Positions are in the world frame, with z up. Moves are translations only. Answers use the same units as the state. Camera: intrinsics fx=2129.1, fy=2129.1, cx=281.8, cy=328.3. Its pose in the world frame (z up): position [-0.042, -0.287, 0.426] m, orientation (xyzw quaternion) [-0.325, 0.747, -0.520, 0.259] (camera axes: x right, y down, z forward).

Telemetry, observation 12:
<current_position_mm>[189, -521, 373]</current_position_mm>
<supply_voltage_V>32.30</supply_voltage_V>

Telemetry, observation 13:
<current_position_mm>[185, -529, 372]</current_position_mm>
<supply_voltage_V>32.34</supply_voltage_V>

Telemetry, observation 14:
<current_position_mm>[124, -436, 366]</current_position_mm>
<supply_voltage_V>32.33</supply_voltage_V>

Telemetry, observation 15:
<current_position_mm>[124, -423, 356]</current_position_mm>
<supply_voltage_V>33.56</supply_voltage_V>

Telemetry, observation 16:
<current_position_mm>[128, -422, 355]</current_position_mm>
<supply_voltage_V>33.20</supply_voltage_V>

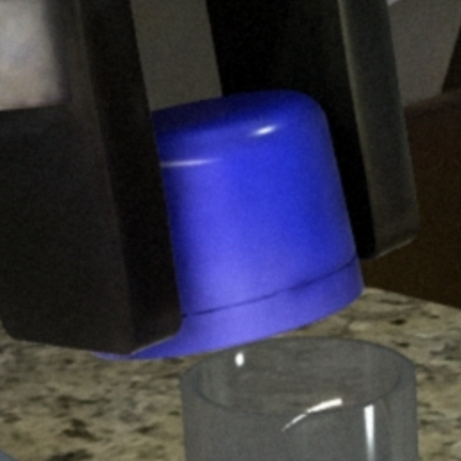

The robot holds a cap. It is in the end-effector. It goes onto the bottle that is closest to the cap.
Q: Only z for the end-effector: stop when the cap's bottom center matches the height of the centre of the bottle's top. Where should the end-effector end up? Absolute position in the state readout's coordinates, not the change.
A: [128, -422, 349]

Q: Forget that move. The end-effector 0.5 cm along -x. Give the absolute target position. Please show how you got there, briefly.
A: Now at [128, -422, 355]
Move by [-5, 0, 0]
x: 128 - 5 = 123
y: -422 + 0 = -422
z: 355 + 0 = 355
Answer: [123, -422, 355]

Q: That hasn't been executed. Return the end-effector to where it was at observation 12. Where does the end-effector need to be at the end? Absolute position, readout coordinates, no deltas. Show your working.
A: Now at [128, -422, 355]
Move by [61, -99, 18]
x: 128 + 61 = 189
y: -422 - 99 = -521
z: 355 + 18 = 373
Answer: [189, -521, 373]
